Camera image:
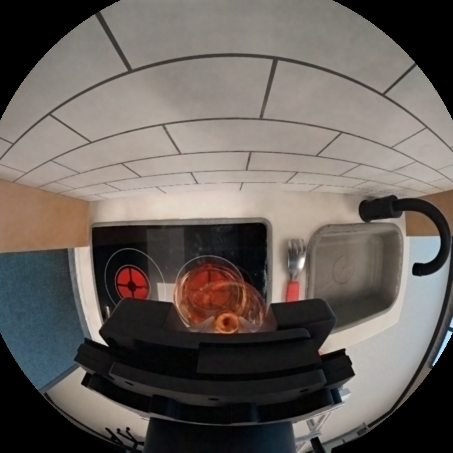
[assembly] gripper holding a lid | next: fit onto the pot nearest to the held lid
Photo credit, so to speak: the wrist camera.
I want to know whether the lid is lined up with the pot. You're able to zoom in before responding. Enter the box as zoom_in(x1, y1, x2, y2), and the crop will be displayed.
zoom_in(130, 220, 330, 420)
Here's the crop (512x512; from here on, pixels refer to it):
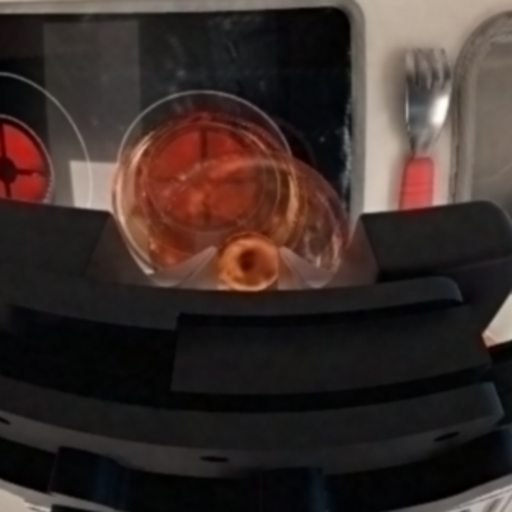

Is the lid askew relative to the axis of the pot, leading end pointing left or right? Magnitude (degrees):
Right, 2°

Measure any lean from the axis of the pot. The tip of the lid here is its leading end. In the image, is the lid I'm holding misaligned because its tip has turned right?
Yes

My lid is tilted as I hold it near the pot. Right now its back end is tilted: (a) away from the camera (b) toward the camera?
b

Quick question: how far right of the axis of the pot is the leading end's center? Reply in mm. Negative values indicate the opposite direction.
19.5

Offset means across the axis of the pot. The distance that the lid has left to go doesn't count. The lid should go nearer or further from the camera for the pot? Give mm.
Nearer, 7.5 mm.

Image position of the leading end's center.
[249, 246]

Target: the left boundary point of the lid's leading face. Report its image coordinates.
[149, 231]

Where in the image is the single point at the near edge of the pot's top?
[217, 116]

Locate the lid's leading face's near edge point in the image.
[261, 148]

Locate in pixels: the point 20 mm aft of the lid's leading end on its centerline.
[247, 260]

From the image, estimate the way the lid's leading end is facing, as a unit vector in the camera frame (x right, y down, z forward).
[0.02, 0.24, 0.97]

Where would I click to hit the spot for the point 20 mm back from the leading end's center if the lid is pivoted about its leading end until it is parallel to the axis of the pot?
[248, 269]

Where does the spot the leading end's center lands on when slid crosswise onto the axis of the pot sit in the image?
[203, 224]

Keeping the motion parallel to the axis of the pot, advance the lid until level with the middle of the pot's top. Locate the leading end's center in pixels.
[249, 227]
